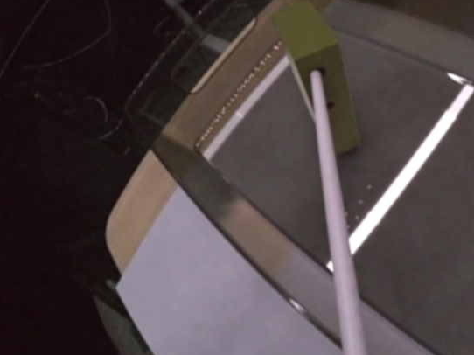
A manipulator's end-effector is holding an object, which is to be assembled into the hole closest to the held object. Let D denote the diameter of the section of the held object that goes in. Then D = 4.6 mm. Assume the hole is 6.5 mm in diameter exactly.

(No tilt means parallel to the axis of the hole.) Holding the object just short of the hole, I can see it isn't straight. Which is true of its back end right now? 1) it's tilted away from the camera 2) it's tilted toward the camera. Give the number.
2
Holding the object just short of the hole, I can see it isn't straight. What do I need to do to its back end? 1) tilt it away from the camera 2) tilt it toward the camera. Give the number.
1
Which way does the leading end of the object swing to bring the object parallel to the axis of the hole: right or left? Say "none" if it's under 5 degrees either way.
left
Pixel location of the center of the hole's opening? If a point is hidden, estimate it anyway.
(319, 73)
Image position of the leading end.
(315, 73)
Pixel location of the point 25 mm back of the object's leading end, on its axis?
(321, 115)
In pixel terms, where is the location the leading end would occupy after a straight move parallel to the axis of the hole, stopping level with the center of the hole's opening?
(314, 71)
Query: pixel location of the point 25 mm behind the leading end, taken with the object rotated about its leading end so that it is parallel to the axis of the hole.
(338, 116)
